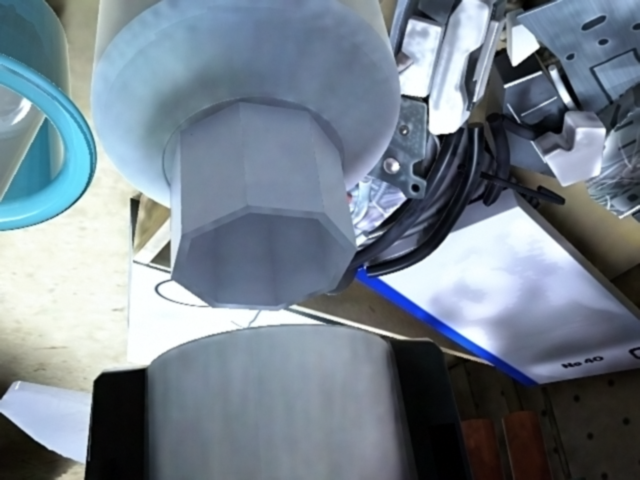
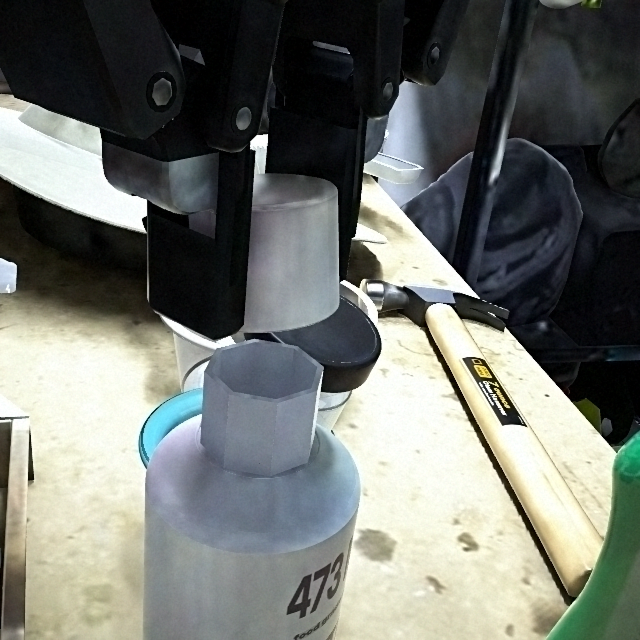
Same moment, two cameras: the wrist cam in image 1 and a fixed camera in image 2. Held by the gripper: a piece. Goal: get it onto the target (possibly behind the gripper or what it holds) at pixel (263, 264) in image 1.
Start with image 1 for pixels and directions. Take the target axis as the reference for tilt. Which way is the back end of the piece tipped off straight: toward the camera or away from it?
The back end is tipped away from the camera.

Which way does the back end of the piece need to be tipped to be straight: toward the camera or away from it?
The back end needs to be tipped toward the camera.

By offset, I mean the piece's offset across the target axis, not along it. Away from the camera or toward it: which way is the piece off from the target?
away

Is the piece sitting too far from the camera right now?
Yes

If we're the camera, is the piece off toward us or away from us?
away from us
